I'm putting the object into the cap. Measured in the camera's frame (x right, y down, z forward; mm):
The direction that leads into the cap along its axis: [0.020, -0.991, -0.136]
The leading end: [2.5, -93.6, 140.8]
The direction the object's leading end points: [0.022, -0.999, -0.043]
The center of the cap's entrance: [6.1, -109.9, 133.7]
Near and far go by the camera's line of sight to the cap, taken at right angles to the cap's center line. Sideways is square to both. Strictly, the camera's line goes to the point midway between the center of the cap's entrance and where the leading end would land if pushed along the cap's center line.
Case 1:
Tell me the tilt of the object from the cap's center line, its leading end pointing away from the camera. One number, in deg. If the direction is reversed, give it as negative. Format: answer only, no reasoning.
5

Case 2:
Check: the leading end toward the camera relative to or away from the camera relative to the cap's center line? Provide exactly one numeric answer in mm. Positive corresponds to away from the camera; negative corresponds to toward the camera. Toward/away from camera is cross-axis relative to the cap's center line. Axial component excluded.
4.7

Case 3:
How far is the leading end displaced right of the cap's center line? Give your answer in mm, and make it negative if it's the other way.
-3.3
